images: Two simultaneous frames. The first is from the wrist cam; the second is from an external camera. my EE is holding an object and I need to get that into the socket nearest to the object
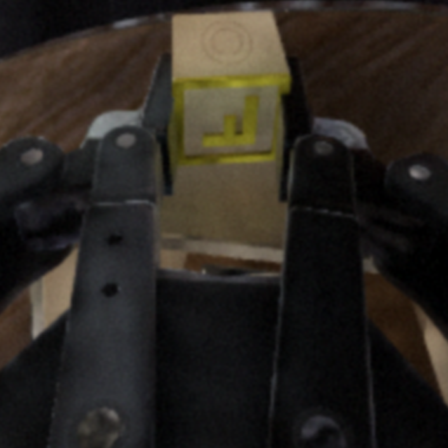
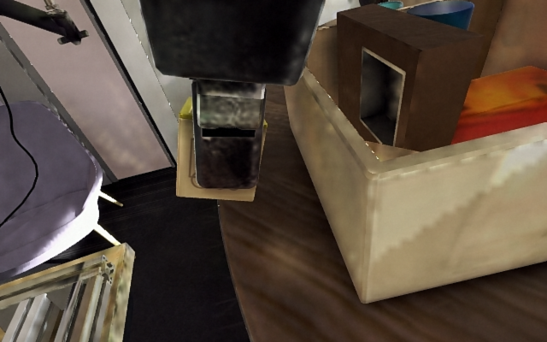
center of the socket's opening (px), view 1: [248, 304]
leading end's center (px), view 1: [223, 124]
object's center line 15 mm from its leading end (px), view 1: [223, 84]
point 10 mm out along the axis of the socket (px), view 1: [249, 275]
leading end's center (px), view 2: [255, 151]
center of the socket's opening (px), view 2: [377, 101]
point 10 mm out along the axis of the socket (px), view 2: [354, 106]
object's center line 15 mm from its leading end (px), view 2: [218, 147]
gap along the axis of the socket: 0.0558 m
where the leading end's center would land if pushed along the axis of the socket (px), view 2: [387, 119]
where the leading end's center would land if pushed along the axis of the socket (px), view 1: [217, 293]
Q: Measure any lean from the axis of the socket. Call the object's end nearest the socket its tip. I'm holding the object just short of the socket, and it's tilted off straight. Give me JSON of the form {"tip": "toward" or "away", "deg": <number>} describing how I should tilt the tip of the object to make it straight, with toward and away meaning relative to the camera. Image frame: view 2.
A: {"tip": "toward", "deg": 12}
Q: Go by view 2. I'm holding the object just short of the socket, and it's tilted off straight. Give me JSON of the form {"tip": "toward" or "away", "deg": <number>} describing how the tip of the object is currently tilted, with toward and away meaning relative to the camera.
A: {"tip": "away", "deg": 12}
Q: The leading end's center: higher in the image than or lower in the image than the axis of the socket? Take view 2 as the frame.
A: lower
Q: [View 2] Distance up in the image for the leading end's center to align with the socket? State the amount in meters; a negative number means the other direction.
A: +0.0084
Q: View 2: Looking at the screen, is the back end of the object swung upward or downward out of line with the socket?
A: upward
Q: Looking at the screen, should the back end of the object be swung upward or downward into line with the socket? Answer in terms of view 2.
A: downward
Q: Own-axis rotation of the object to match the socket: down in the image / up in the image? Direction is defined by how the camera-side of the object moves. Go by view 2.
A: down
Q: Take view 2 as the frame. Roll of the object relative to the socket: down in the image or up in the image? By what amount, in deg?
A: 12° up
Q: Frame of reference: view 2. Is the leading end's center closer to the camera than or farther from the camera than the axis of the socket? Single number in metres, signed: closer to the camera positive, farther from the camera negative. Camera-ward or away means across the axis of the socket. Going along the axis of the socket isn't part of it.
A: +0.0065
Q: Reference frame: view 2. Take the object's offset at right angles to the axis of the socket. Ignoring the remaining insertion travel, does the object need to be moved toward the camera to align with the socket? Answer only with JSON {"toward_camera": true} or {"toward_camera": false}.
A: {"toward_camera": false}
